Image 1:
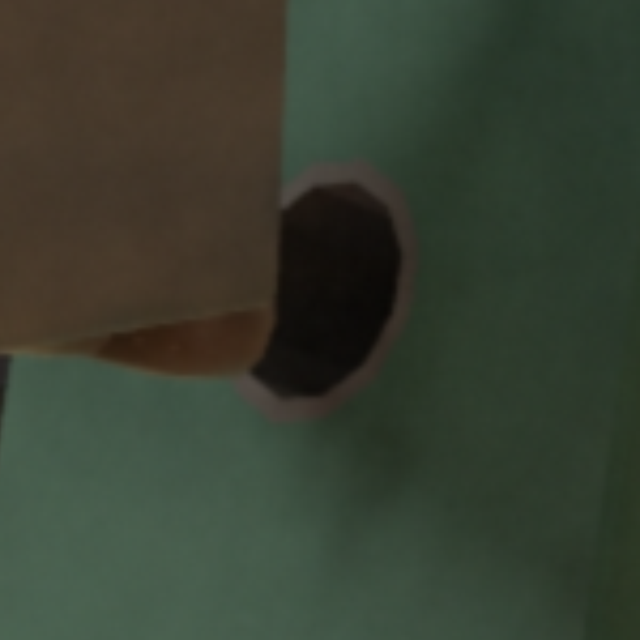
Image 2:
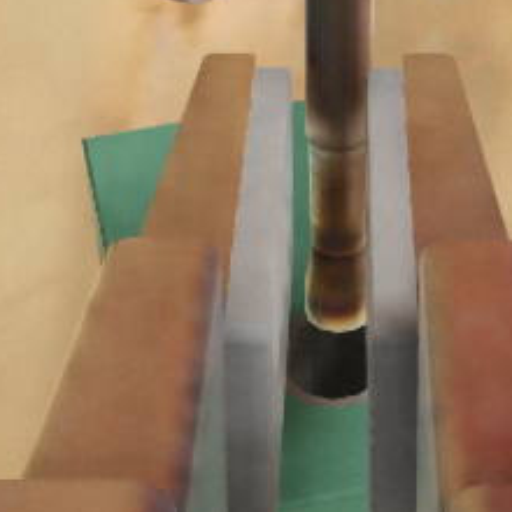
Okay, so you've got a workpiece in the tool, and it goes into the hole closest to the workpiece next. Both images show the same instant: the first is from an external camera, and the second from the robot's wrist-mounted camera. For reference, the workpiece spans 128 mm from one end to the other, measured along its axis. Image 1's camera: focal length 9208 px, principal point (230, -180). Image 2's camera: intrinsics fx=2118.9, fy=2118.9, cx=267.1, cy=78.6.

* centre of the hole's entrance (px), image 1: (318, 290)
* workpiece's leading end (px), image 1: (229, 308)
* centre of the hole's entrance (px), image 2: (334, 356)
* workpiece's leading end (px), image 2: (338, 311)
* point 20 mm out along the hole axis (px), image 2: (330, 208)
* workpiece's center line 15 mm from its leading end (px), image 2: (338, 172)
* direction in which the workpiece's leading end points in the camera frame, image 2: [0.02, 0.85, 0.52]
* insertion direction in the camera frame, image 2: [0.04, 0.71, 0.70]
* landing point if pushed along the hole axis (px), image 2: (339, 339)
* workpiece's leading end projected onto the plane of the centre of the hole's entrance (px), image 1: (295, 334)
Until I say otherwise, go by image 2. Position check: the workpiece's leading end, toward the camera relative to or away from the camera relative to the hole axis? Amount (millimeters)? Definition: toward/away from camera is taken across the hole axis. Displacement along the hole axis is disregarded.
away, 2.0 mm
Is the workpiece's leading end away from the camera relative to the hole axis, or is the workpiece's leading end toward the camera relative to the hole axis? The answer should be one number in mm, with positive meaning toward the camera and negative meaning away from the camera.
-2.0
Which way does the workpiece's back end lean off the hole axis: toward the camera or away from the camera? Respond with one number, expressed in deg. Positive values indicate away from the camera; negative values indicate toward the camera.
13
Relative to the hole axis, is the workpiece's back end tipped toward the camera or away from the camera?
away
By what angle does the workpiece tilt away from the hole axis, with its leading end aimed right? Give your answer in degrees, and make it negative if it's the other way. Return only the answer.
-1
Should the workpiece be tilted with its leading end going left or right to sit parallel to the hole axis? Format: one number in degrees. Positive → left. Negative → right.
-1
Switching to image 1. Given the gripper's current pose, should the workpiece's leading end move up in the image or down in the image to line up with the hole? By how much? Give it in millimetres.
up, 2.0 mm
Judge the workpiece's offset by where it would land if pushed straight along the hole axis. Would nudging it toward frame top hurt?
No
